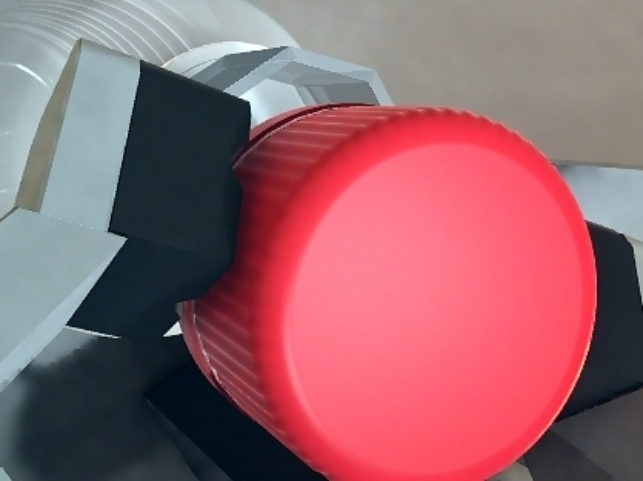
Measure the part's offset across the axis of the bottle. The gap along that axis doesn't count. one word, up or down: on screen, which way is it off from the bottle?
down
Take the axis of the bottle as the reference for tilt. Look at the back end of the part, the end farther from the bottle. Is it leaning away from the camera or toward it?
Toward it
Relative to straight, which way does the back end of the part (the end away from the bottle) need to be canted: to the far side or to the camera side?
Far side
